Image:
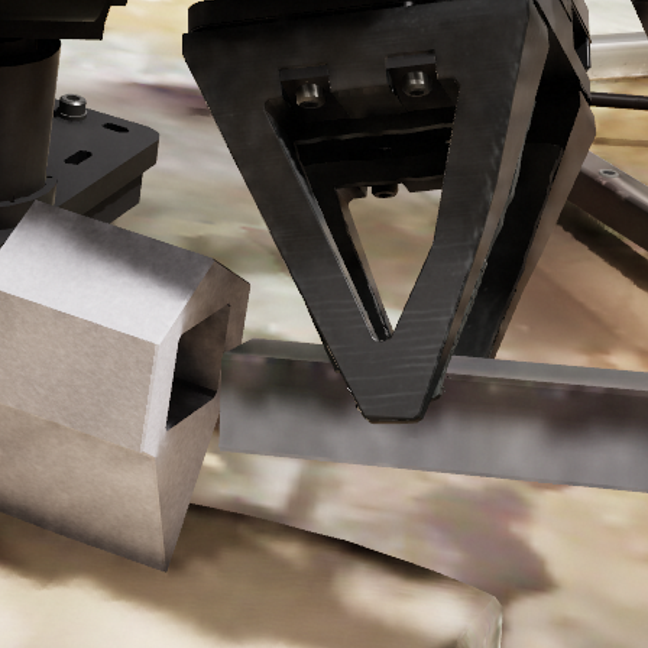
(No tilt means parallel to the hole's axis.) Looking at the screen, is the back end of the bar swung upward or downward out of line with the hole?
upward
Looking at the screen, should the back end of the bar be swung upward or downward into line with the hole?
downward
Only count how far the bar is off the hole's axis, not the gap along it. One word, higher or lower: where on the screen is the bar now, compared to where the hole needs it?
lower
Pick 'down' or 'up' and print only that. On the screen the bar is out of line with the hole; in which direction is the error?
down
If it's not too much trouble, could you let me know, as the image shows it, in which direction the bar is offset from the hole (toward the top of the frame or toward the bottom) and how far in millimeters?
Toward the bottom of the frame, 3 mm
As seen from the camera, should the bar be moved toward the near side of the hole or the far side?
far
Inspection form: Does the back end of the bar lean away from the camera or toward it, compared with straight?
The back end leans 3° away from the camera.
